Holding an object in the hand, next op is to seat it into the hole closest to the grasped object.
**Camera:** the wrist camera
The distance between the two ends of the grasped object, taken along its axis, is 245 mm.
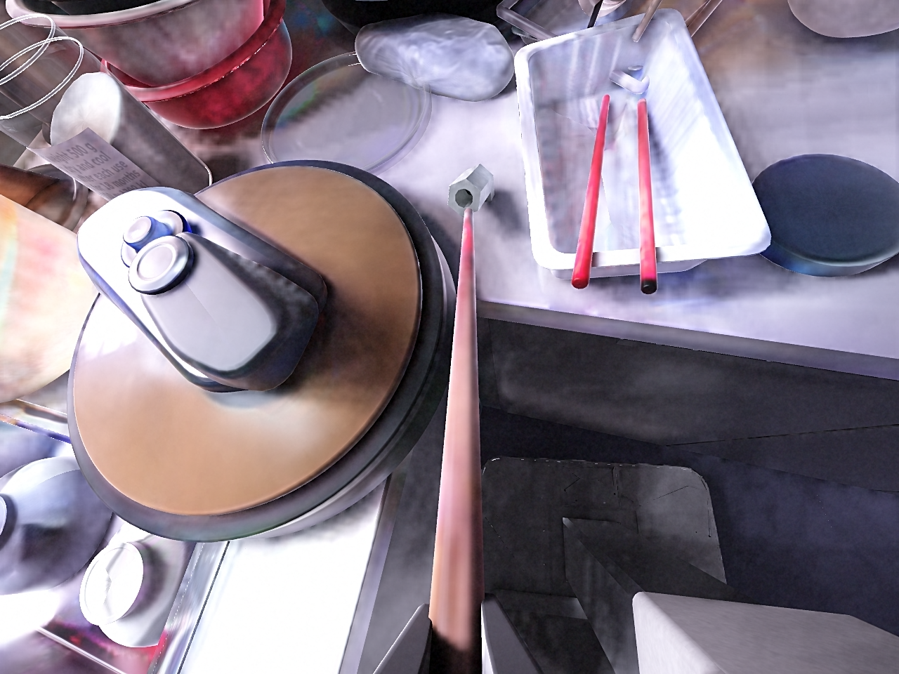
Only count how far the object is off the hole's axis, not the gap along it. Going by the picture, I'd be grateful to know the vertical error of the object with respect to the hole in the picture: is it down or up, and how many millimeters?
Down, 8.4 mm
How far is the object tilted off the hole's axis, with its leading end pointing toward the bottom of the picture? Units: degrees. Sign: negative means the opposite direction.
-1
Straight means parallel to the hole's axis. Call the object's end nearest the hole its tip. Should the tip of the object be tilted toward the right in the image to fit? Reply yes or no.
yes
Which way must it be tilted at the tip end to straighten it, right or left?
right
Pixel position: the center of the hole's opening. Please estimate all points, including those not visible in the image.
[463, 198]
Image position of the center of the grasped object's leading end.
[468, 212]
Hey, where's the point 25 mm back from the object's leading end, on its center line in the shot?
[468, 225]
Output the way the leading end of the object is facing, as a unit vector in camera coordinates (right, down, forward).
[0.05, -0.62, 0.78]
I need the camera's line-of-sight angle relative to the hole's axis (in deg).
20°
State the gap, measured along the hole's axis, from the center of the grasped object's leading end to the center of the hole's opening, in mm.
2.2 mm
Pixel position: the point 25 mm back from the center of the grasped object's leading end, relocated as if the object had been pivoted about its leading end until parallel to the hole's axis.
[460, 224]
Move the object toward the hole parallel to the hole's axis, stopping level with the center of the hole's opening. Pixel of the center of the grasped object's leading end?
[469, 211]
